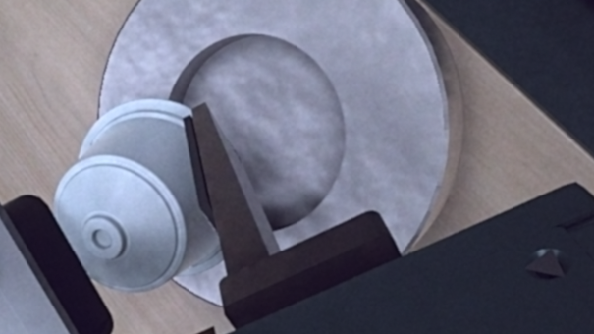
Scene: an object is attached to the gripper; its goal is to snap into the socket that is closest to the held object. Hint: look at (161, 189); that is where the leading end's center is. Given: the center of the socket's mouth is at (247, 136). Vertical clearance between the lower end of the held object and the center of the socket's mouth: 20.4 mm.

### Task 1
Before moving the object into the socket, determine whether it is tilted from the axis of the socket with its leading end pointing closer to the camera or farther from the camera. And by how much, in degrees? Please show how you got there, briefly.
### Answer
Leading end at (161, 189)
30 mm back along its center line: (113, 229)
If it were straight, that would be at (98, 207)
The difference has a component of 7.3 px closer to the camera
At about 3.12 px/mm, that's 7.3 / 3.12 = 2.3 mm
Its rear end leans asin(2.3 / 30) = 4° that way, so its leading end points farther from the camera
So: 4° farther
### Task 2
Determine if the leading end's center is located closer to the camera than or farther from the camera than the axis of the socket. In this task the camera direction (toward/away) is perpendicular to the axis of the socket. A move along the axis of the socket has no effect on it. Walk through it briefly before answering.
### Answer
Leading end at (161, 189), socket at (247, 136)
Gap along the axis ≈ 20.4 mm
Pushed straight in, it lands at (195, 180)
Its miss has a component of 60.7 px farther from the camera
Scale that way ≈ 2.86 px/mm
Offset = 60.7 / 2.86 = 21.2 mm
So: Farther
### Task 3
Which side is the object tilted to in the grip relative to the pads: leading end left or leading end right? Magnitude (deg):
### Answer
18° right
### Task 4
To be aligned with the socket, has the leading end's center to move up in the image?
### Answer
Yes
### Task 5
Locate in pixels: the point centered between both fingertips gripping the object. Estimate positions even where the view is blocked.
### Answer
(128, 189)
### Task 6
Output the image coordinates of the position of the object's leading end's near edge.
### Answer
(246, 168)
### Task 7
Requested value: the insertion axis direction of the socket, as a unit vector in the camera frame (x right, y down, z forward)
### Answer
[0.48, -0.18, 0.86]
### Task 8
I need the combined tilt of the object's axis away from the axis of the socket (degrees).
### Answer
13
